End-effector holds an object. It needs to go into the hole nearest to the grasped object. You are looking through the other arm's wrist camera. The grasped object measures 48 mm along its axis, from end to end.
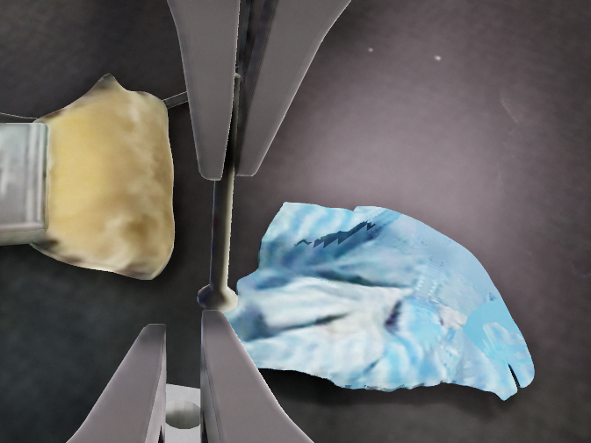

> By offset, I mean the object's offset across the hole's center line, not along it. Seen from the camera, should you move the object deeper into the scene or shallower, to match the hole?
Shallower
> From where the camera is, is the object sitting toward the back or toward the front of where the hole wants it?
back
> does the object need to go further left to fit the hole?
yes
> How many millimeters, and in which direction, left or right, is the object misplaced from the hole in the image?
4.9 mm, right
